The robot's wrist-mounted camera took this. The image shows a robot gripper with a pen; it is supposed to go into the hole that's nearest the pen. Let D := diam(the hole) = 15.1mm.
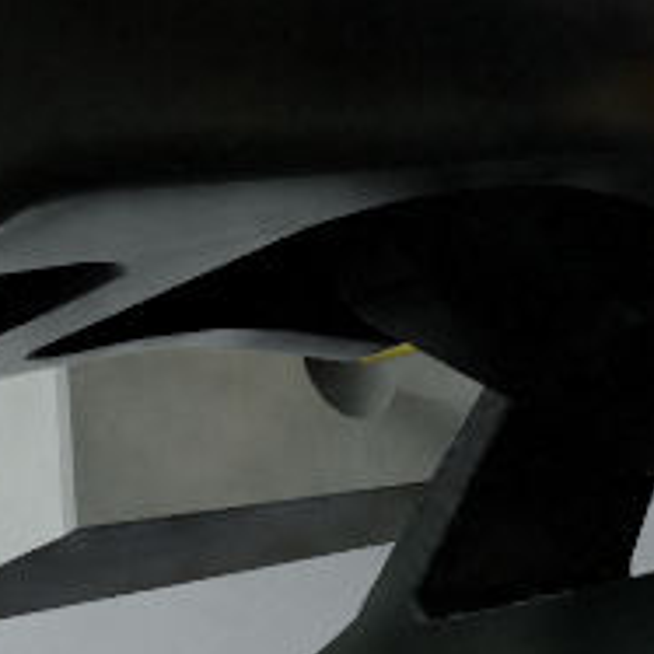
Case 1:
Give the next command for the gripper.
Move the pen 4 mm away from the camera. Then guide it straight in.

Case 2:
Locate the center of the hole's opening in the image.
(351,350)

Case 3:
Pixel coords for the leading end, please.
(360,346)

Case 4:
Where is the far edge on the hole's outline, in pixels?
(391,330)

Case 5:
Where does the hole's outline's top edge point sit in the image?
(325,287)

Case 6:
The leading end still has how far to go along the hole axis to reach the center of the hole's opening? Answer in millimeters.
5 mm

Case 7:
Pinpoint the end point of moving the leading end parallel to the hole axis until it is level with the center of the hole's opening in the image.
(326,362)

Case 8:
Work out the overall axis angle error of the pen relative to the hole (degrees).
1
